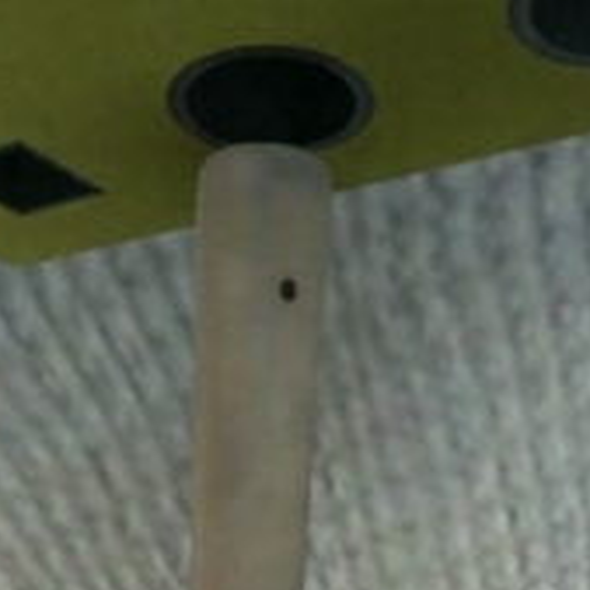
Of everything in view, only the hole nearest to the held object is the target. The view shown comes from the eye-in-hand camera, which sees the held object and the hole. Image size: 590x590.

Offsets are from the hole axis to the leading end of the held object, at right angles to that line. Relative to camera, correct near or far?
Near

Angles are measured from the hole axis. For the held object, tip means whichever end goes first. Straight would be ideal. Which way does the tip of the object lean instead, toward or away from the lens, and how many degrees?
Toward the lens, 6°

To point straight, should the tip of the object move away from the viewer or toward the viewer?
away
